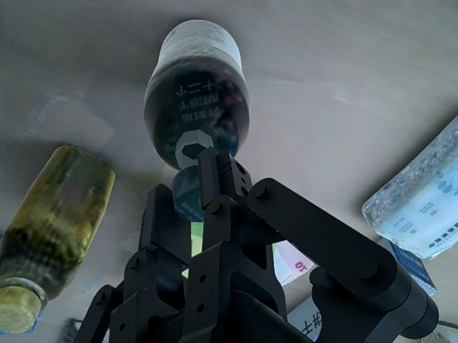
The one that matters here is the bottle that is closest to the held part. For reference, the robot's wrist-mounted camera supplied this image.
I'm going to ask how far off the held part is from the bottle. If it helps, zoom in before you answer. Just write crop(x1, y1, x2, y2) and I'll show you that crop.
crop(140, 130, 260, 250)
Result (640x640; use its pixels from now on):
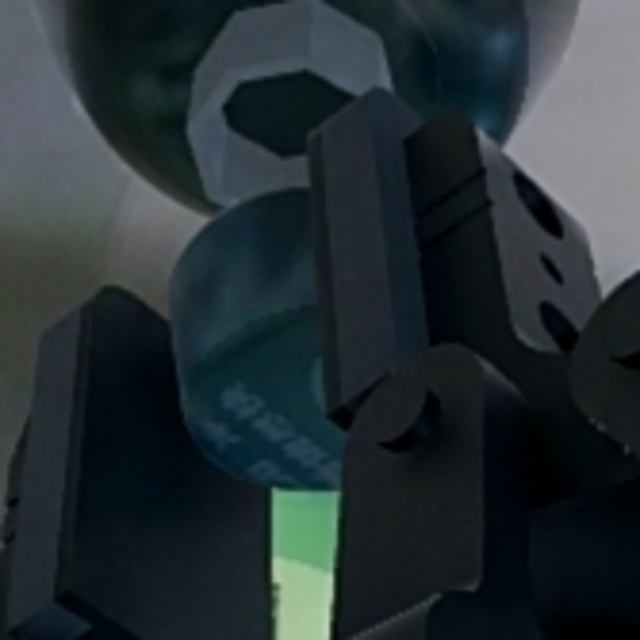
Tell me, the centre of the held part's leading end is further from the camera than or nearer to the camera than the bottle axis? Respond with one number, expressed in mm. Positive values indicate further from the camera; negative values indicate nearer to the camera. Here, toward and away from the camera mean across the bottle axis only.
3
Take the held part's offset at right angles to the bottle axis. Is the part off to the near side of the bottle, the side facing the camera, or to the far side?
far
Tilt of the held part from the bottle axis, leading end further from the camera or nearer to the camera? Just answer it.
Nearer
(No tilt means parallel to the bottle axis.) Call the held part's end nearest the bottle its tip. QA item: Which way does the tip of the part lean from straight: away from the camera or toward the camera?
The tip leans 8° toward the camera.
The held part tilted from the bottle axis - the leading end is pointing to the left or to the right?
Left
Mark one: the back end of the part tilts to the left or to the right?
right
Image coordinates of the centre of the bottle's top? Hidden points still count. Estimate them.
(292, 146)
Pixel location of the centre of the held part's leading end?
(308, 283)
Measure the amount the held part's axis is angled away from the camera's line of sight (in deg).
43
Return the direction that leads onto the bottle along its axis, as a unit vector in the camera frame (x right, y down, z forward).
[-0.04, -0.54, 0.84]
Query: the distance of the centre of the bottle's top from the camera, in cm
20.2 cm
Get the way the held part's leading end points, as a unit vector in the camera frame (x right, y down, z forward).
[-0.17, -0.65, 0.74]
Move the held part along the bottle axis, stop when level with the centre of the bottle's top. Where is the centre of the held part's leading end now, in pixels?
(313, 174)
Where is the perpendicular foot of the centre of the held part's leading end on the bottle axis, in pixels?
(285, 254)
